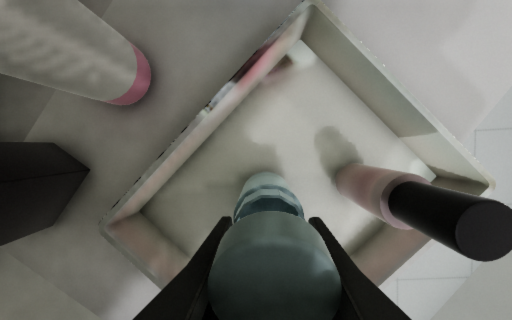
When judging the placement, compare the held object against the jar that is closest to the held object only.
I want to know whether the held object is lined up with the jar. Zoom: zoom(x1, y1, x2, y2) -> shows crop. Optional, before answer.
zoom(150, 130, 340, 320)
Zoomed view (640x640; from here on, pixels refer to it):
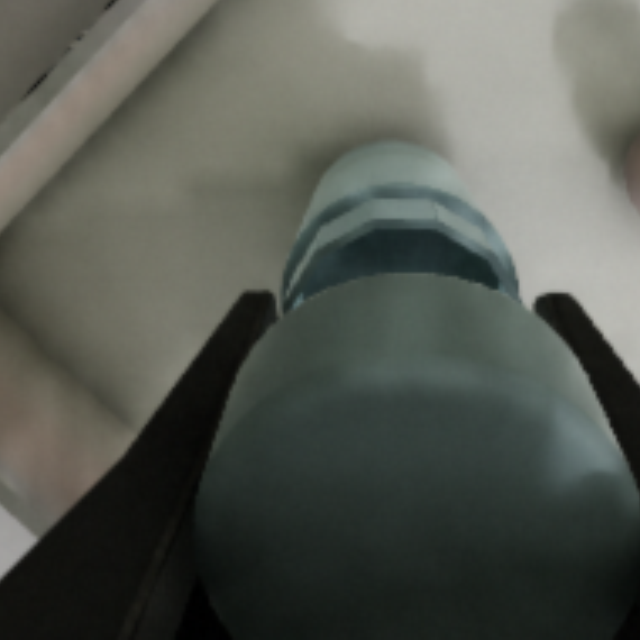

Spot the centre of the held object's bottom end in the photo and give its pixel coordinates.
(409, 431)

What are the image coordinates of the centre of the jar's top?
(403, 339)

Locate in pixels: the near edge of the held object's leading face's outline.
(391, 267)

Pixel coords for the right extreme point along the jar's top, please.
(528, 327)

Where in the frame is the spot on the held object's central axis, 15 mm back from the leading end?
(416, 552)

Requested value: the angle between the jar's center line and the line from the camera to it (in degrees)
25°

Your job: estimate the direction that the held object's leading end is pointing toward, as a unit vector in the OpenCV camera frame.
[0.04, -0.25, 0.97]

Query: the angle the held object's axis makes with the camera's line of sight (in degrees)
41°

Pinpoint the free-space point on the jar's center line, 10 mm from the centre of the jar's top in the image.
(407, 373)

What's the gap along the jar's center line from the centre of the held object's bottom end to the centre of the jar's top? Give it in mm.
19.2 mm

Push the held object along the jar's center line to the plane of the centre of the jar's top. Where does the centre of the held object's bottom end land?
(402, 353)

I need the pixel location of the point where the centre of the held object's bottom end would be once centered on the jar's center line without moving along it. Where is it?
(411, 413)

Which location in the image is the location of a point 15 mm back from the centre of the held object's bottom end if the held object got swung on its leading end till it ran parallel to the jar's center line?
(419, 527)

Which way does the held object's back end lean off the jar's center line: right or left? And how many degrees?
Left, 2°

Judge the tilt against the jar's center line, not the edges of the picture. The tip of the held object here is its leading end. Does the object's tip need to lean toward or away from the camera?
It needs to lean away from the camera.

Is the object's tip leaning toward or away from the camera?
It's leaning toward the camera.

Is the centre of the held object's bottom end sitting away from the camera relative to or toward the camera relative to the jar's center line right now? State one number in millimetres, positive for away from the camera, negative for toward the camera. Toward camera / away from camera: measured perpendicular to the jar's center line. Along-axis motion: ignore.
2.2
